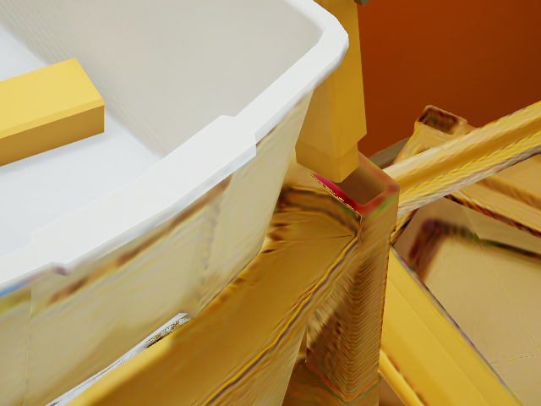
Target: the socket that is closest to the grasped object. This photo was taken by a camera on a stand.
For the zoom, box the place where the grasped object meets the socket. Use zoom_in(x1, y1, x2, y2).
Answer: zoom_in(250, 50, 440, 240)
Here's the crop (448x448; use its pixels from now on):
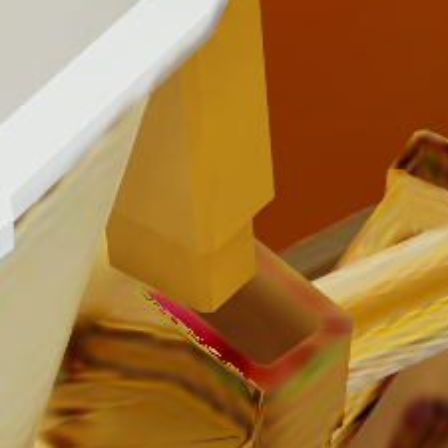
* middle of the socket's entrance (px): (245, 305)
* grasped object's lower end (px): (181, 264)
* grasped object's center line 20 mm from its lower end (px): (174, 187)
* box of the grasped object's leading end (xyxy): [101, 214, 261, 316]
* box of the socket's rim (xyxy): [163, 242, 329, 370]
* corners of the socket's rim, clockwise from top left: (163, 287), (229, 242), (329, 323), (263, 370)
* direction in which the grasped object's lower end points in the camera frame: [0.09, 0.71, 0.70]
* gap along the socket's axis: 0.0049 m
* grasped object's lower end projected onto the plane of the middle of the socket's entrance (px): (180, 281)
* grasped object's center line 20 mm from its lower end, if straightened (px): (185, 193)
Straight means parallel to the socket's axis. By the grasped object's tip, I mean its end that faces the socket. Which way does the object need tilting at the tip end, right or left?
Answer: Left
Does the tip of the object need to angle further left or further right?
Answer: Further left
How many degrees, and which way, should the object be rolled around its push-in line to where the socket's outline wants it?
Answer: 8° clockwise.
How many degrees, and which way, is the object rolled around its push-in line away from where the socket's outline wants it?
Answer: 8° counterclockwise.
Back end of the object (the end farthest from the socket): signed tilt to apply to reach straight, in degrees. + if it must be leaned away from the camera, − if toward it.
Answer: -5°
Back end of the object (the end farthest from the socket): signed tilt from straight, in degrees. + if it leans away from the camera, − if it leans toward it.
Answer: 5°
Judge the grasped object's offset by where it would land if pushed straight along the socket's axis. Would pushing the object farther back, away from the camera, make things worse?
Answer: Yes
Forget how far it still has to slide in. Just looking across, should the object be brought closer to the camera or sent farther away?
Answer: closer
